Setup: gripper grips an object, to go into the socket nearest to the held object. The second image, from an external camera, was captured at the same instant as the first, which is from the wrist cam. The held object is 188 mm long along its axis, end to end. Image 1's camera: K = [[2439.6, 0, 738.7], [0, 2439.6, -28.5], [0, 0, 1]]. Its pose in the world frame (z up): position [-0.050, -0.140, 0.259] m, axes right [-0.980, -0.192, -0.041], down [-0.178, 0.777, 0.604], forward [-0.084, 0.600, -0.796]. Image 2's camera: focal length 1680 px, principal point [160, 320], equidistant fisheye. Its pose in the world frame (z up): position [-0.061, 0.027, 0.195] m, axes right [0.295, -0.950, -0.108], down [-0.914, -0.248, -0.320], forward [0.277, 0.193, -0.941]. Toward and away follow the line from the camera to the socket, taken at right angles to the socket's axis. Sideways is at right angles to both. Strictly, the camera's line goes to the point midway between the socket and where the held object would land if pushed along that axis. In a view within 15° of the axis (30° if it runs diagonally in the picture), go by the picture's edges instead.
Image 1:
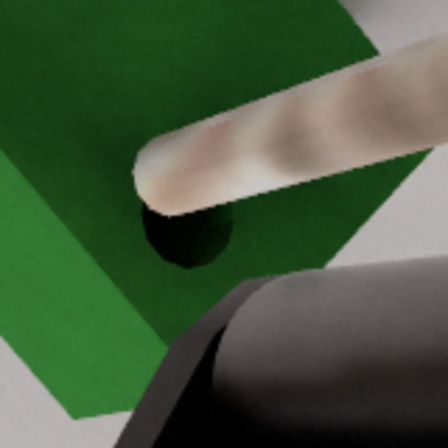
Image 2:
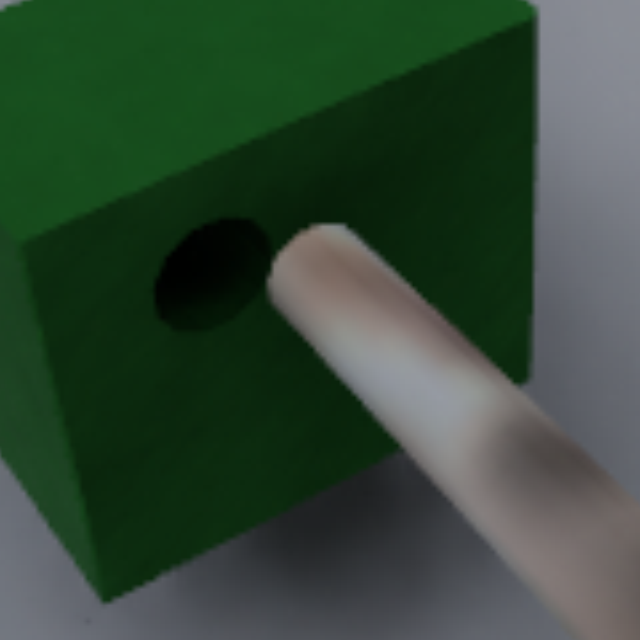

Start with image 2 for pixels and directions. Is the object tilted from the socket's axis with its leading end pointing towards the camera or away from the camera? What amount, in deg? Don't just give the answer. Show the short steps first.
If it were straight, the object would be seen about 49° from end-on
It's seen about 50° from end-on
Its tail end leans 50 - 49 = 1° away from the camera, so its leading end points towards the camera
Answer: Towards, 1°
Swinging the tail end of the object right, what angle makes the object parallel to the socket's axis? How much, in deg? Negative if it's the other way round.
1
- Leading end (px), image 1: [169, 175]
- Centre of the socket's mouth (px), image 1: [188, 216]
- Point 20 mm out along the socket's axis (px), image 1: [285, 189]
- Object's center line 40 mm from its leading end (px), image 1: [387, 107]
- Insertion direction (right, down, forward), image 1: [-0.66, 0.21, 0.72]
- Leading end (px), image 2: [313, 268]
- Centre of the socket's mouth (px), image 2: [213, 275]
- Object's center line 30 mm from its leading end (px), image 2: [547, 508]
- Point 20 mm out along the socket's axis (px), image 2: [350, 420]
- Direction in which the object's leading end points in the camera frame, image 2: [-0.48, -0.56, 0.67]
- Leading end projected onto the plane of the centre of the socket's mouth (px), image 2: [275, 231]
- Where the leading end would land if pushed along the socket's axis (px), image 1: [143, 183]
